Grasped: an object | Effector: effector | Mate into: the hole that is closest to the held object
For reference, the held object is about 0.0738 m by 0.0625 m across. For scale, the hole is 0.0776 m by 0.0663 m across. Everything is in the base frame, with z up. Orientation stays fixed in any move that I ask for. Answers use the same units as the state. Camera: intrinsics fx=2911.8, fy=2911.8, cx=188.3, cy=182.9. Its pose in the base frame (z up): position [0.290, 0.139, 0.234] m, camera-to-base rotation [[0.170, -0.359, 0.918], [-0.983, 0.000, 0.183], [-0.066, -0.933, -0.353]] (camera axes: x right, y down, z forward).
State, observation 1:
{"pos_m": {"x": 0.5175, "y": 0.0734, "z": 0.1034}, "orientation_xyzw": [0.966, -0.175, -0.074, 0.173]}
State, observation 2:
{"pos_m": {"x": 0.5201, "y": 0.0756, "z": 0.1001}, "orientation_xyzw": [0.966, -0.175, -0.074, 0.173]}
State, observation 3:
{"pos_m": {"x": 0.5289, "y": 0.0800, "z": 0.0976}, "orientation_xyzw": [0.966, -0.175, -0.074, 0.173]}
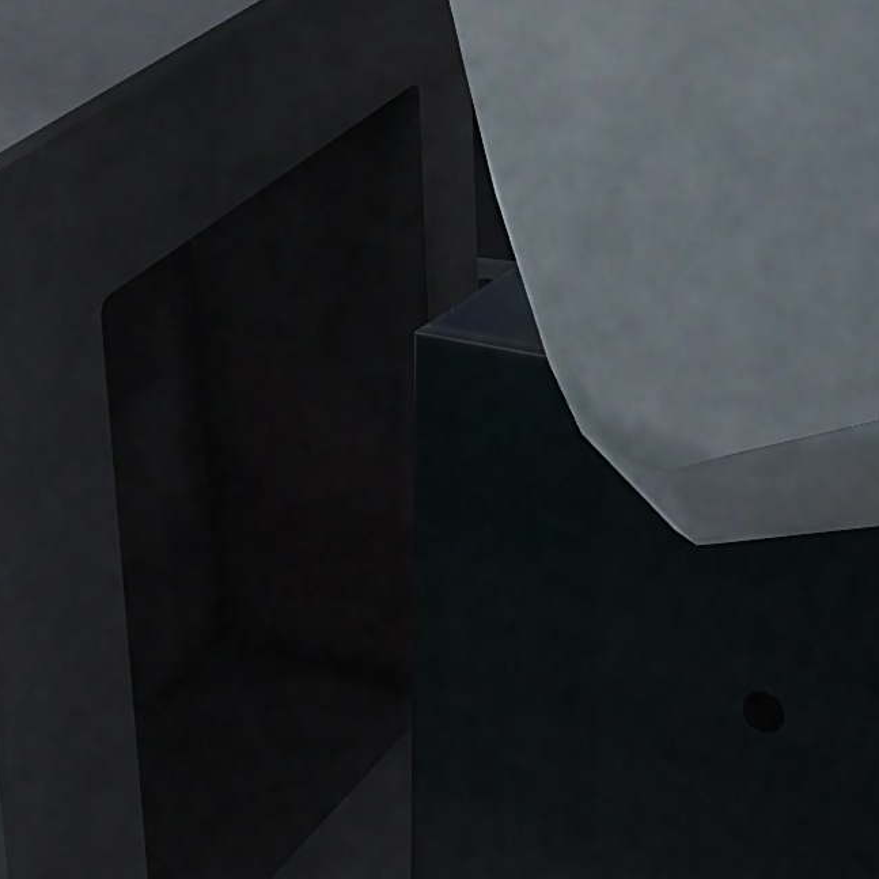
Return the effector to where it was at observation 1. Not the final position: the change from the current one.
{"x": -0.0114, "y": -0.0066, "z": 0.0058}

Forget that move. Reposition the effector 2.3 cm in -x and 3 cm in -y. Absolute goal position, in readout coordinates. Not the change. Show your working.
Now at {"x": 0.5289, "y": 0.0800, "z": 0.0976}
Move by {"x": -0.0230, "y": -0.0300, "z": 0.0000}
x: 0.5289 - 0.0230 = 0.5059
y: 0.0800 - 0.0300 = 0.0500
z: 0.0976 + 0.0000 = 0.0976
Answer: {"x": 0.5059, "y": 0.0500, "z": 0.0976}
